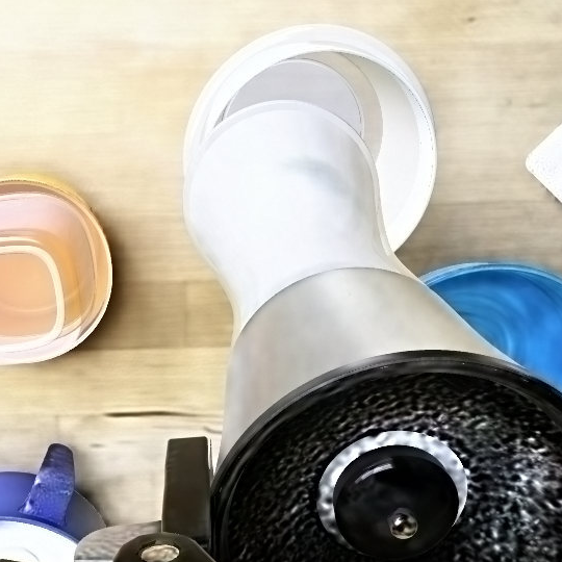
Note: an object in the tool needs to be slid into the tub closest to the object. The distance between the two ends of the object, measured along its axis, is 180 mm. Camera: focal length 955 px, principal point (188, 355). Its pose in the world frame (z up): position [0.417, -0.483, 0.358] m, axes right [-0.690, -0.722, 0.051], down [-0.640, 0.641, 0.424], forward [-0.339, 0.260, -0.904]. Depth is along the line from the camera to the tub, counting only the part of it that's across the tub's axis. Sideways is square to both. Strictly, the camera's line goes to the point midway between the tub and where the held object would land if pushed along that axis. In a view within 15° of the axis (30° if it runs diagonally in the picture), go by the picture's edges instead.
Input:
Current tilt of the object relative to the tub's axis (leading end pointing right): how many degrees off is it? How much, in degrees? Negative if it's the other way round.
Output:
2
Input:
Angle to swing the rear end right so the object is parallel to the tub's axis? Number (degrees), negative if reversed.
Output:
2
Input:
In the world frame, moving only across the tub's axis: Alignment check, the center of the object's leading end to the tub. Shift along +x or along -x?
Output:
-x
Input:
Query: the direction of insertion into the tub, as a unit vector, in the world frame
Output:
[0.00, 0.00, -1.00]
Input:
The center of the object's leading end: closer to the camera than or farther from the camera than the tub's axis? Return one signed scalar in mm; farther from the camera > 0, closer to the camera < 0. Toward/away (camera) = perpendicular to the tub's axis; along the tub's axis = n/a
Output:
-12.4
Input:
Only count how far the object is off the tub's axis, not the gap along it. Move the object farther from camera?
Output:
Yes
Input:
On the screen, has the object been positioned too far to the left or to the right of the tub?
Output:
It has been positioned too far to the left.
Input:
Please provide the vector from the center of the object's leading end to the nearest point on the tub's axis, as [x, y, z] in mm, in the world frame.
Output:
[-15.2, -13.0, 0.0]
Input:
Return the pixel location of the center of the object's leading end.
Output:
(280, 198)
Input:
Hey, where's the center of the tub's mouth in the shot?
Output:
(319, 172)
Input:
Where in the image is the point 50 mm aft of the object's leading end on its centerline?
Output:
(299, 251)
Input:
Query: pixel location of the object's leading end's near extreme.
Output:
(228, 115)
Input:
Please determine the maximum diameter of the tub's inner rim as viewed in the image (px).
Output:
236 px
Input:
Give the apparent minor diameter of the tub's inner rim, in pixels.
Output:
219 px
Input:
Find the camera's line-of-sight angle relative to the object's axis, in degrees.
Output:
18°
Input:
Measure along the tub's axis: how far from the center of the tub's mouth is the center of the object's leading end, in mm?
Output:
40.2 mm
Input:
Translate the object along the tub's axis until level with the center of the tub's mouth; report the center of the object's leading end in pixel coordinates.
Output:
(264, 167)
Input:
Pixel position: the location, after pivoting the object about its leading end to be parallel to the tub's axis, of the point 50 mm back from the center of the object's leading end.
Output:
(305, 249)
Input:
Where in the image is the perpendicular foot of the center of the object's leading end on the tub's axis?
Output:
(341, 204)
